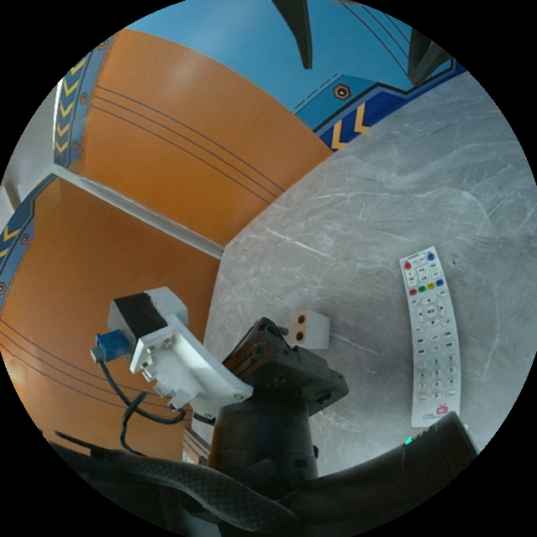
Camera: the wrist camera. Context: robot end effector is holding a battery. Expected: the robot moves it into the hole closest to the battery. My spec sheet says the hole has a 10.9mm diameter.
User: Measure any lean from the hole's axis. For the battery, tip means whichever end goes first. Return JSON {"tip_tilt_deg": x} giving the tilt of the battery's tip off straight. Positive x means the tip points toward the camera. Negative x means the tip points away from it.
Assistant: {"tip_tilt_deg": -4.0}

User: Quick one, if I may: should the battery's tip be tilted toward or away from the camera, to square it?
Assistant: Toward
